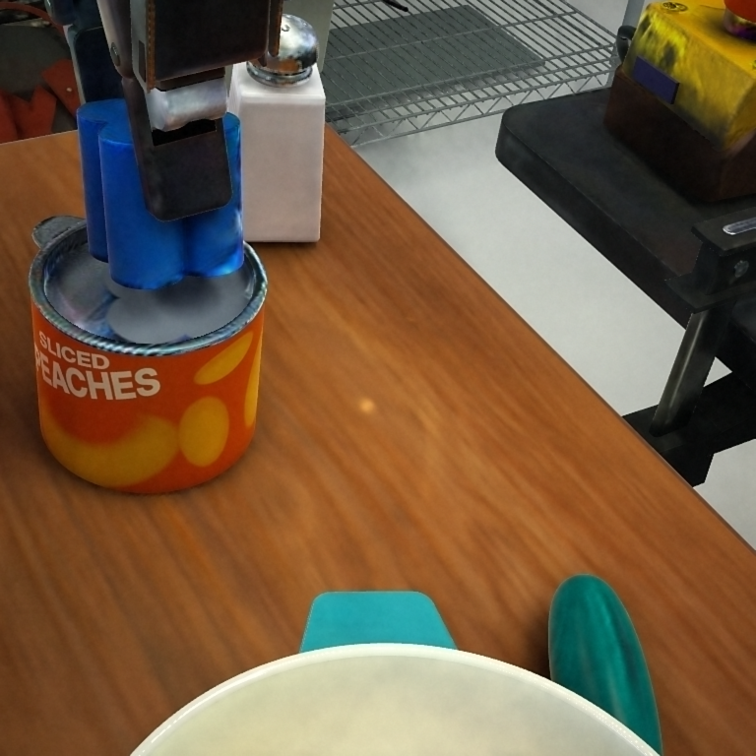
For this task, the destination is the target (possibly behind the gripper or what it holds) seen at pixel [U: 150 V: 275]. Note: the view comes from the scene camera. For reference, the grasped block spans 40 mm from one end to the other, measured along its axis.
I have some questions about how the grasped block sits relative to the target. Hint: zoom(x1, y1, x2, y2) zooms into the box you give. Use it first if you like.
zoom(0, 0, 430, 430)
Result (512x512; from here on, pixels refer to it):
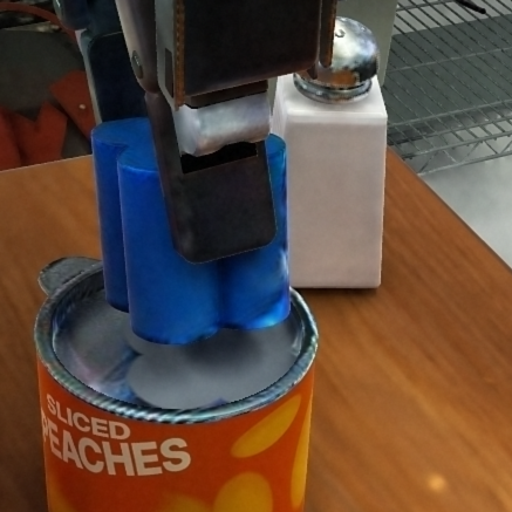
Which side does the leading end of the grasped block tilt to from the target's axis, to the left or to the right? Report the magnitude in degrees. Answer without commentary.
4° right
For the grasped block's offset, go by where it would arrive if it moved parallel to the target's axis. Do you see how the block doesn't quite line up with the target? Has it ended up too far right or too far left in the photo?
It's ended up too far right.
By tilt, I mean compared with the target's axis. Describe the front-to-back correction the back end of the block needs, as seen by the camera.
Leaning toward the camera
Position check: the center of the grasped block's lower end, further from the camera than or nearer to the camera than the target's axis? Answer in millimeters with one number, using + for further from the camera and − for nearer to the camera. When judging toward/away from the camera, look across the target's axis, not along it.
2
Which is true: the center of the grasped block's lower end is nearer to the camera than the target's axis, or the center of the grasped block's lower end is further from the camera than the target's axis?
Further
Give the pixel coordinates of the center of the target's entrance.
(178,327)
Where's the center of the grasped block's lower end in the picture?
(197,304)
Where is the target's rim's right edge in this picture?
(303,330)
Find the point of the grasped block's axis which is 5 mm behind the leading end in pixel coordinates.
(196,284)
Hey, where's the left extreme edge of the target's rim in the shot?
(49,324)
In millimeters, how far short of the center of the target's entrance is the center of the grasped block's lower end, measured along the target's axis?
6 mm
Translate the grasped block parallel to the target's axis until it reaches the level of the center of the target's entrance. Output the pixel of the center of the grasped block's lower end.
(197,323)
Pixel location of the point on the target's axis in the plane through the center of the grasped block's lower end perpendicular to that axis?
(178,308)
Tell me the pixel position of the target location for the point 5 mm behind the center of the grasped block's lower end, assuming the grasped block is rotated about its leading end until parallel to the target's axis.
(197,286)
